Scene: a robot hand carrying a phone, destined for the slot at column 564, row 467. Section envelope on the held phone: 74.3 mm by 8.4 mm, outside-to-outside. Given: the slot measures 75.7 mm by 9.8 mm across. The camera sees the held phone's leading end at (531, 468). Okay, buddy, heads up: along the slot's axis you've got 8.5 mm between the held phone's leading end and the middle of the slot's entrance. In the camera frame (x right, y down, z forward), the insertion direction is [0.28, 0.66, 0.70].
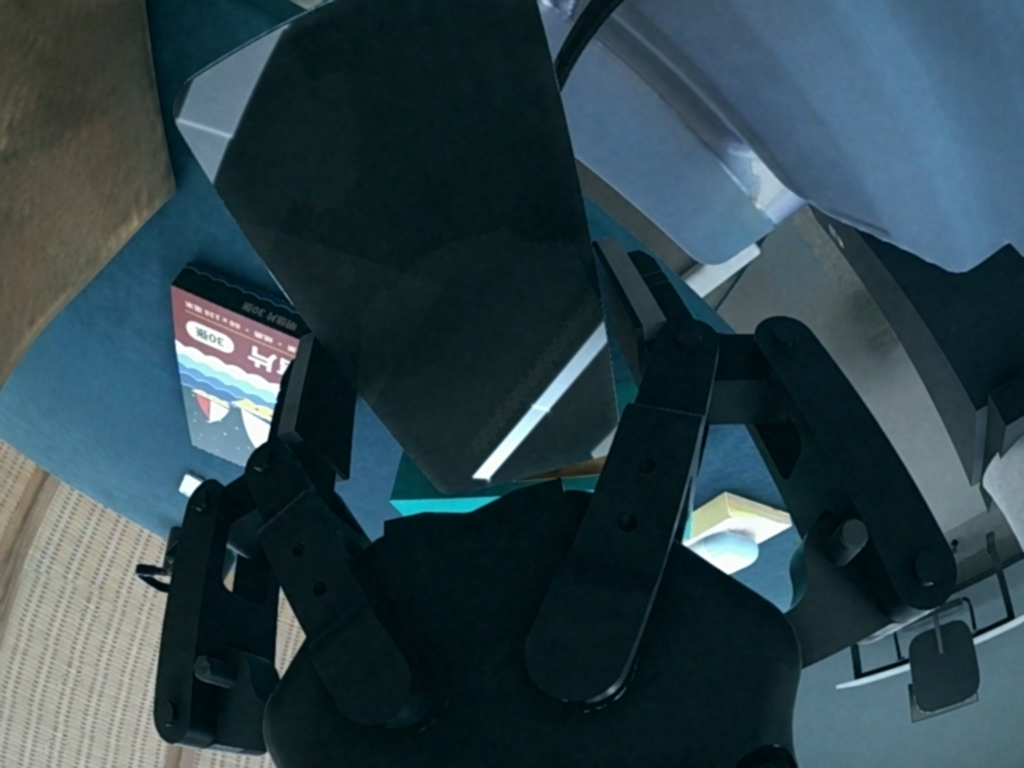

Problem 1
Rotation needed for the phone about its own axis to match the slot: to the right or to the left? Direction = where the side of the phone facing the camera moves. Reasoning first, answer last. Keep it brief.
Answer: Across its leading end, its midline runs from (451, 489) to (612, 445)
Matched to the slot, that would run from (452, 472) to (615, 462)
So it's rolled about 13° to the right
=> left
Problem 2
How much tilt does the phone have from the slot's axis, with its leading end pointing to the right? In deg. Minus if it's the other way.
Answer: -1
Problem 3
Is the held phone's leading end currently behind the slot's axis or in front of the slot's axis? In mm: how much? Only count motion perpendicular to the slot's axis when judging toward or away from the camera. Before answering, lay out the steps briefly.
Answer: Leading end at (531, 468), slot at (564, 467)
Gap along the axis ≈ 8.5 mm
Pushed straight in, it lands at (536, 479)
Its miss has a component of 0.5 px toward the viewer
Scale that way ≈ 2.03 px/mm
Offset = 0.5 / 2.03 = 0.2 mm
=> in front, 0.2 mm
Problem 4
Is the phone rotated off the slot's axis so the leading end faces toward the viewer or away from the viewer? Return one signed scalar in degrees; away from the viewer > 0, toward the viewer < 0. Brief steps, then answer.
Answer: If it were straight, the phone would be seen about 35° from end-on
It's seen about 31° from end-on
Its back end leans 35 - 31 = 4° toward the viewer, so its leading end points away from the viewer
=> +4
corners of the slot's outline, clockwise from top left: (478, 464), (656, 447), (658, 468), (475, 483)
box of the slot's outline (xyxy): [475, 447, 658, 483]
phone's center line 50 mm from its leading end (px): (495, 391)
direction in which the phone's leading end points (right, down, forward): [0.25, 0.62, 0.75]
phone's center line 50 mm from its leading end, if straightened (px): (491, 384)
